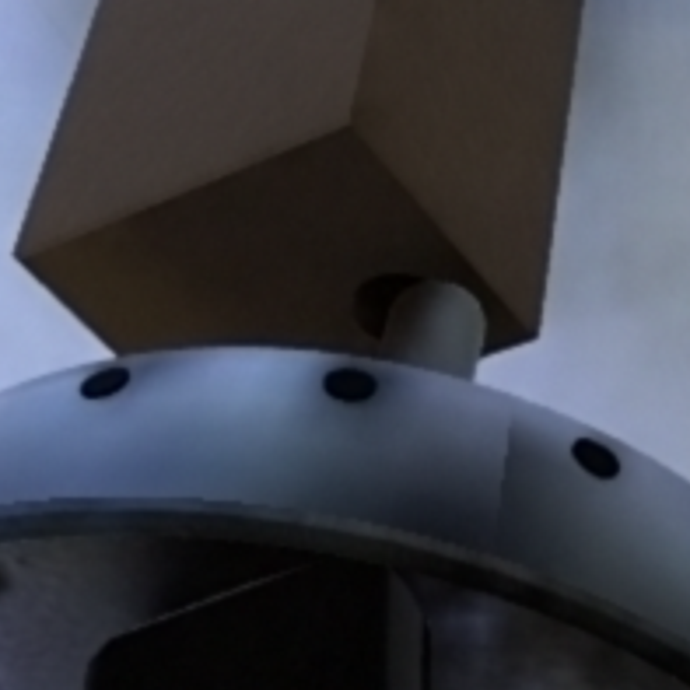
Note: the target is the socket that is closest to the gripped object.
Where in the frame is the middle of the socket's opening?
(403, 311)
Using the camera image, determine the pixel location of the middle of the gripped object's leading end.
(439, 309)
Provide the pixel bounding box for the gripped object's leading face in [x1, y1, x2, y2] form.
[392, 273, 487, 345]
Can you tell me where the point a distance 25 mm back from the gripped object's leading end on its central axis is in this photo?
(387, 536)
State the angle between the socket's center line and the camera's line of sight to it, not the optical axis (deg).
48 deg
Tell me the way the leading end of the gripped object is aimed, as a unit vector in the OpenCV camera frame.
[0.16, -0.67, 0.73]
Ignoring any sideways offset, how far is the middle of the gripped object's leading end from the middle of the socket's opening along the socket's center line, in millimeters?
2.1 mm
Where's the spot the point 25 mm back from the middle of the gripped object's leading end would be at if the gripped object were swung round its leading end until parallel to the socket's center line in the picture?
(396, 560)
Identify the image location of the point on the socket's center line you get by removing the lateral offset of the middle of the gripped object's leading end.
(400, 330)
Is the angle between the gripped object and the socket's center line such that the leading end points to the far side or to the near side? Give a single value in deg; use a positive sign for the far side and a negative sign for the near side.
6
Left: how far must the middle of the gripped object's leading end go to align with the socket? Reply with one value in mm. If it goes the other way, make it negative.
2.8
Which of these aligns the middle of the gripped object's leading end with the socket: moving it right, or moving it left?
left
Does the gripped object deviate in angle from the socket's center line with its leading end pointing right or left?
right
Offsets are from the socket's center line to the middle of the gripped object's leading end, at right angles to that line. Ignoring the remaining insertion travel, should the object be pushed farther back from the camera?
Yes.
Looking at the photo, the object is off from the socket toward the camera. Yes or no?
Yes
